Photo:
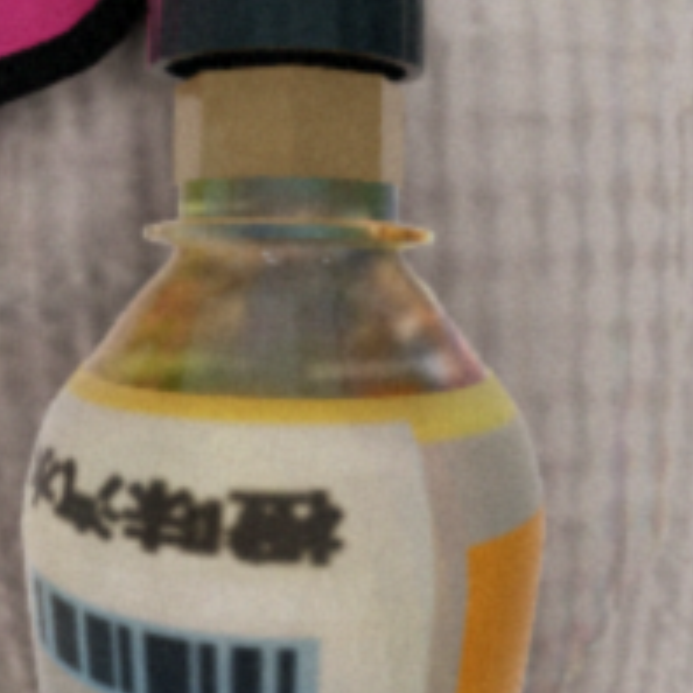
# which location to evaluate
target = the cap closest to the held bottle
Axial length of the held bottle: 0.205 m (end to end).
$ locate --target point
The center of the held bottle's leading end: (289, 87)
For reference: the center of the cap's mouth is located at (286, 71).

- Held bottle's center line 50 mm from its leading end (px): (283, 508)
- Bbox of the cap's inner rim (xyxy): [165, 50, 407, 87]
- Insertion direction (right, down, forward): [0.01, -0.95, -0.30]
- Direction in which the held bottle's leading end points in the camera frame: [0.01, -0.96, -0.26]
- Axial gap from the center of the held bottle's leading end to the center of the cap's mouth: 1.9 mm
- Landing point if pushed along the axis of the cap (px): (289, 71)

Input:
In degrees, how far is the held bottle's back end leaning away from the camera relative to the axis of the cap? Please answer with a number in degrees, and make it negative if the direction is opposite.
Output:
-2

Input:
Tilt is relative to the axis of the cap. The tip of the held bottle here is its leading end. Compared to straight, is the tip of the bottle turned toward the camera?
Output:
No

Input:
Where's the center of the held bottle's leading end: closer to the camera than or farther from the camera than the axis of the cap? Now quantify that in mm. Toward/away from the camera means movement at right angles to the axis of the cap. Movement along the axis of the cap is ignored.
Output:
Unclear from this view: somewhere between 5.0 mm closer and 6.0 mm farther. A closer look or another angle would help.

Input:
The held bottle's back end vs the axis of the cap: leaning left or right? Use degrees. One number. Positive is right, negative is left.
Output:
0
